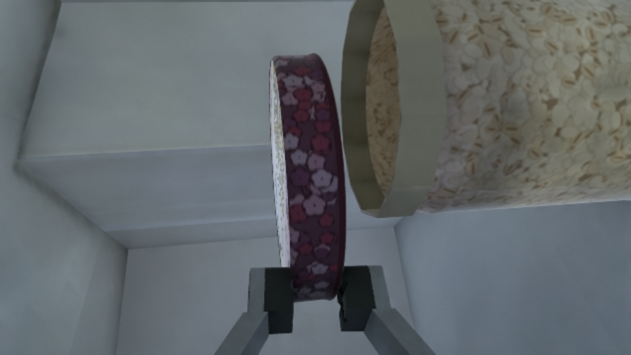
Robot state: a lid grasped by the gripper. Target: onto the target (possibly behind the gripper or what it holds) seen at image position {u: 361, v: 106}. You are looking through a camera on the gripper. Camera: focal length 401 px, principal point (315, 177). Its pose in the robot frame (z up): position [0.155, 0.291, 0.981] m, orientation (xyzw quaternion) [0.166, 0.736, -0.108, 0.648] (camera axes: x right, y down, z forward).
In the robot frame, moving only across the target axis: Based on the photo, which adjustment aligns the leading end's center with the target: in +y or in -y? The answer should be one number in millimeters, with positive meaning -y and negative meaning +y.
23

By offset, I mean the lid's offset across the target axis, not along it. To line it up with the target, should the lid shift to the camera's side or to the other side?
the camera's side

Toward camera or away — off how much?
6 mm away from the camera.

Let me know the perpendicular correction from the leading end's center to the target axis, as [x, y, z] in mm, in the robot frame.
[-19.0, -23.2, 0.0]

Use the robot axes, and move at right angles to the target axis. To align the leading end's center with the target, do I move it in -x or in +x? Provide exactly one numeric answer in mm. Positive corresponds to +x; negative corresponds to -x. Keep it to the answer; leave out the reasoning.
-19

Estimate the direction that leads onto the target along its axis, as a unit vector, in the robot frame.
[0.00, 0.00, -1.00]

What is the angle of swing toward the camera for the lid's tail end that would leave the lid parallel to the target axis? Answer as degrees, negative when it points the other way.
-1
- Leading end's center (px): (319, 176)
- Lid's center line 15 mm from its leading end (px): (285, 179)
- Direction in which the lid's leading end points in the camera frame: [0.99, -0.07, 0.15]
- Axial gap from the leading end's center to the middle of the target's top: 18 mm
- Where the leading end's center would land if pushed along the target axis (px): (360, 174)
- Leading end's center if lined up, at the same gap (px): (319, 107)
